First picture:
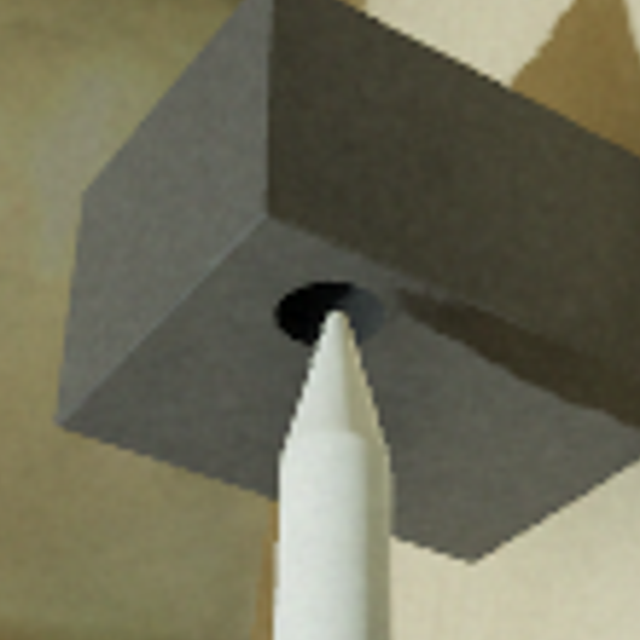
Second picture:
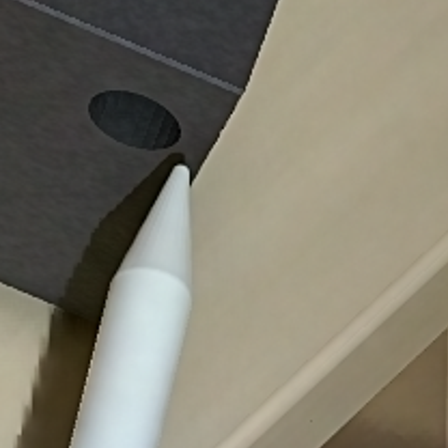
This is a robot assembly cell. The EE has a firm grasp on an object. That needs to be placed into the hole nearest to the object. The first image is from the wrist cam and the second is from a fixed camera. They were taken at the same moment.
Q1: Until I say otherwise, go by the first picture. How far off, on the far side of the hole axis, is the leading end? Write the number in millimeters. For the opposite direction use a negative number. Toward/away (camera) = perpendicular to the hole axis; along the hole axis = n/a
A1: -7

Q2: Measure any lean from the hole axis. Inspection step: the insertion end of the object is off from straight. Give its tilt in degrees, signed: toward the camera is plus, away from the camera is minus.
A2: -7°

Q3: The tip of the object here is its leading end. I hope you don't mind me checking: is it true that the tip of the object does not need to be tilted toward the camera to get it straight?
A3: No
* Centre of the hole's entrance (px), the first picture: x=330, y=315
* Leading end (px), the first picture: x=337, y=315
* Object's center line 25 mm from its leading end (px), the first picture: x=335, y=544
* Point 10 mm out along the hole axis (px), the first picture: x=331, y=402
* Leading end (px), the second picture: x=181, y=167
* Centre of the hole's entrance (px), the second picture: x=134, y=120
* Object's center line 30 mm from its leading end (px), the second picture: x=127, y=392
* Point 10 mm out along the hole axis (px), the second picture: x=106, y=193
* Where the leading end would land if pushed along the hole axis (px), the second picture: x=196, y=127
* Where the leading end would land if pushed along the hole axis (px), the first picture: x=336, y=268

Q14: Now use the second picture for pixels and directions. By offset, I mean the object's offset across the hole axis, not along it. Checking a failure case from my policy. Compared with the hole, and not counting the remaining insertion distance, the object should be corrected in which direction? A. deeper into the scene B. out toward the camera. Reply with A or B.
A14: A
